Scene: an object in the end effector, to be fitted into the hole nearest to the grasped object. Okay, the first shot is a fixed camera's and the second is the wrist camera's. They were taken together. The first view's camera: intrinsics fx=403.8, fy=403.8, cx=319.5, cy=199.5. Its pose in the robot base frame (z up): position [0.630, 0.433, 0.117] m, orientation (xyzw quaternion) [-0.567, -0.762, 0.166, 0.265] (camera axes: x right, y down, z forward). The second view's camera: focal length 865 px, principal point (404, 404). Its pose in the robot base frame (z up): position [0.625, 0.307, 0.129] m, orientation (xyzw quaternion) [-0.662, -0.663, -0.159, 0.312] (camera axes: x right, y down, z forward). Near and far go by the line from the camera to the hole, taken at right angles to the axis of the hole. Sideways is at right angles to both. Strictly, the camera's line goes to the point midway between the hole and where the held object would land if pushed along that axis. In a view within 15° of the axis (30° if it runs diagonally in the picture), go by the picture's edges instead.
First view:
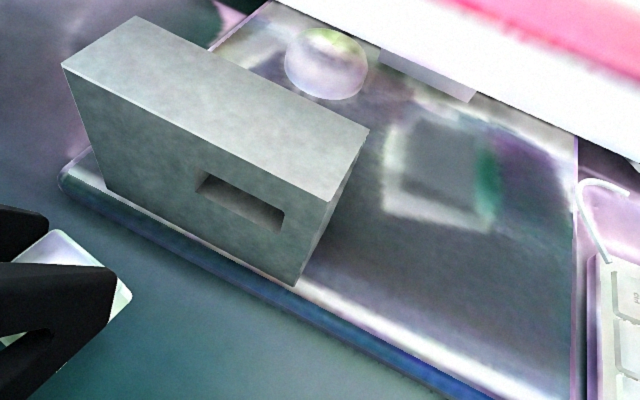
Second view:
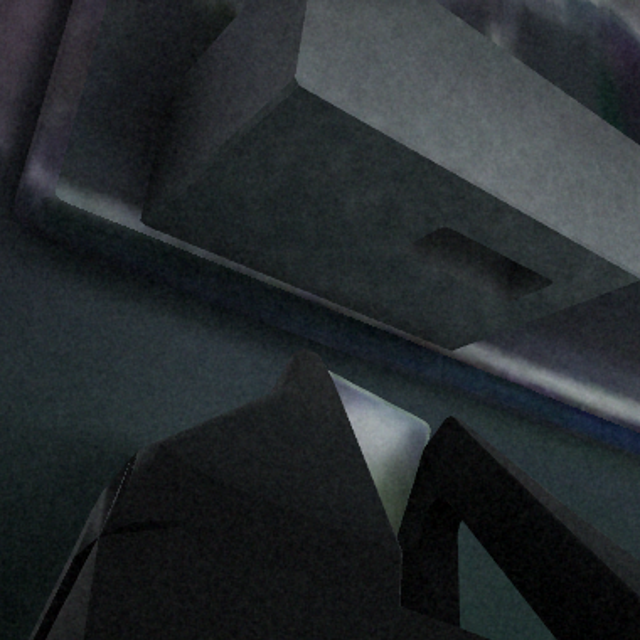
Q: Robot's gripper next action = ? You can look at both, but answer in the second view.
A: Swing the object's back end 12° to the right and 2° away from the viewer, pivoting on its leading end. Turn it 6° clockwise, as seen from its back end. Shift the object 18.4 mm to the right and 10.1 mm away from the viewer. Then guide it straight in.

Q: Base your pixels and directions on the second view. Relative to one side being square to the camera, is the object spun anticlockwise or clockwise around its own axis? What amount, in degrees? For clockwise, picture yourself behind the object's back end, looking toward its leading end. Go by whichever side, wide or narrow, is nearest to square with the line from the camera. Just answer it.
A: Clockwise, 24°
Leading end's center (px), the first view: (95, 260)
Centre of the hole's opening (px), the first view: (237, 201)
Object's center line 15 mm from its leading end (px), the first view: (40, 308)
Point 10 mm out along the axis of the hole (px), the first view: (217, 227)
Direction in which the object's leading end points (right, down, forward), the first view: [0.58, -0.66, 0.49]
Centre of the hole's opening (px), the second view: (479, 267)
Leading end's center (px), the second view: (362, 397)
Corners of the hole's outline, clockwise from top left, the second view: (398, 250), (444, 225), (556, 282), (508, 302)
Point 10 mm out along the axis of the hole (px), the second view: (475, 315)
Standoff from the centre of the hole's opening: 31.5 mm
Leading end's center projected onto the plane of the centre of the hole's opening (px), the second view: (381, 230)
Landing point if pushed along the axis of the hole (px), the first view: (175, 175)

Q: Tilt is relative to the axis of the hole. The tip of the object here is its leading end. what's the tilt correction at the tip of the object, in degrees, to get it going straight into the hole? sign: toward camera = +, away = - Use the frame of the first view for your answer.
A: -9°

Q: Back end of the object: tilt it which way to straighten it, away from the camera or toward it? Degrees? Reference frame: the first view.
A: Toward the camera, 9°
